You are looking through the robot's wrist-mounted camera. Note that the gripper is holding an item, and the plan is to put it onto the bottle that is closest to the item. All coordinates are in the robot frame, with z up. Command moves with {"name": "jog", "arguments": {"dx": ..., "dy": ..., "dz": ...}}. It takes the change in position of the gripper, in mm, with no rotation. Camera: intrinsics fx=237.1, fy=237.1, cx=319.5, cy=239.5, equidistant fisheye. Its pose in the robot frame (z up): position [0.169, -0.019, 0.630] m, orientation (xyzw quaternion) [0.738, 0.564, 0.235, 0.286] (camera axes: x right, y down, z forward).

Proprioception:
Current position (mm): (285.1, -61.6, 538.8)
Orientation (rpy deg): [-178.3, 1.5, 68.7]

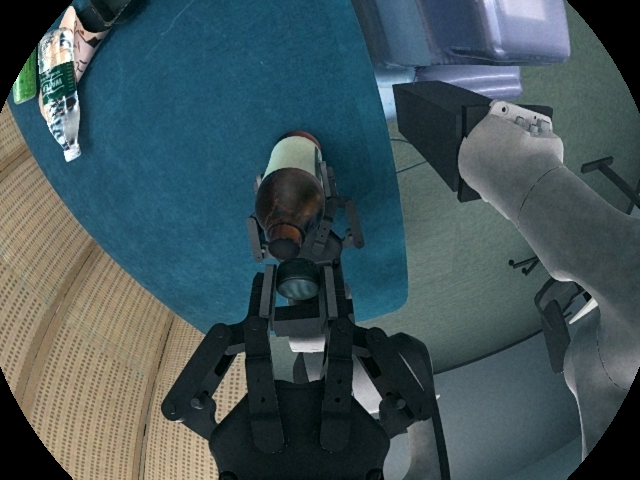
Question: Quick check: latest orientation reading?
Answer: [-178.3, 1.5, 68.7]
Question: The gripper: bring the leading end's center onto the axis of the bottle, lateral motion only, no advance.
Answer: {"name": "jog", "arguments": {"dx": -0.3, "dy": -12.1, "dz": 0.0}}
